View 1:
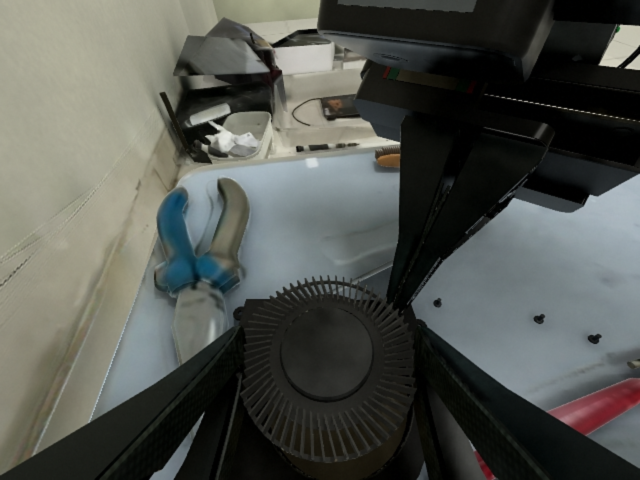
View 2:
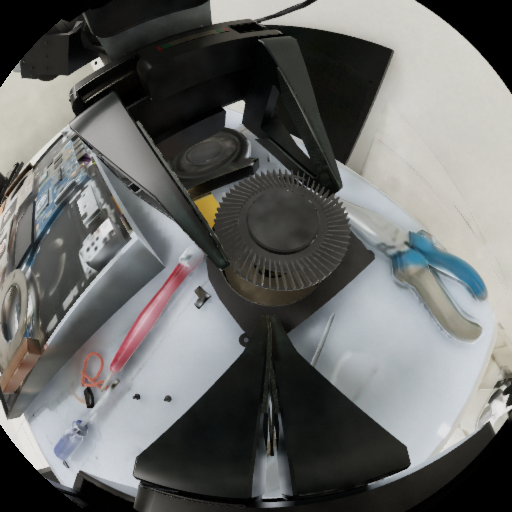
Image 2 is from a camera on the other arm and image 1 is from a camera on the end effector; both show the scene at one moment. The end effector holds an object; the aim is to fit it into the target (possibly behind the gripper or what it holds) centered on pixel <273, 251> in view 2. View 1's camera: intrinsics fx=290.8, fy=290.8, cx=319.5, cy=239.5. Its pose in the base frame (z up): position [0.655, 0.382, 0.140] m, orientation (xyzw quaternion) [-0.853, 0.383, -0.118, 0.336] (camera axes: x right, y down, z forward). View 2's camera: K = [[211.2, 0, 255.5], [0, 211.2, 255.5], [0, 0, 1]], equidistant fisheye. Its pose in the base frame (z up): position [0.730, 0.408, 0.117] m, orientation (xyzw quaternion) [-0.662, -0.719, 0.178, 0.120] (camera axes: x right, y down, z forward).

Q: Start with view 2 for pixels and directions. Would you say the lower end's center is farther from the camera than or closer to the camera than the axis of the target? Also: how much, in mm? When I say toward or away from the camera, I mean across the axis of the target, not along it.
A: 0.1 mm closer
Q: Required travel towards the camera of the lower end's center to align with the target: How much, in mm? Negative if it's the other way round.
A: -0.1
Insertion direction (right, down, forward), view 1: [0.06, 0.66, 0.75]
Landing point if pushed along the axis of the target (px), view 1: [329, 379]
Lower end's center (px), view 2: [282, 223]
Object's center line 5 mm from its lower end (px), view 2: [283, 217]
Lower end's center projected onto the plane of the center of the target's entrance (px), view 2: [280, 252]
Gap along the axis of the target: 28.4 mm
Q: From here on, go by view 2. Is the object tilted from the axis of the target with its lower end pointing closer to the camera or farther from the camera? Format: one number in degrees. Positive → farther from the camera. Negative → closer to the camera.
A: 2
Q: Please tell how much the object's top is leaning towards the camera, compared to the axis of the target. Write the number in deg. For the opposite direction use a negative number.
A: 2
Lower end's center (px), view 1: [326, 353]
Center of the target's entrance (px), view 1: [336, 386]
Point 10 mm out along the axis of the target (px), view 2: [273, 242]
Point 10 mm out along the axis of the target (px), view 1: [335, 378]
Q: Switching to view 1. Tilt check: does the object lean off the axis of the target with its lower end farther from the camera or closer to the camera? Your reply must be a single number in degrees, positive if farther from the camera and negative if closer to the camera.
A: -2
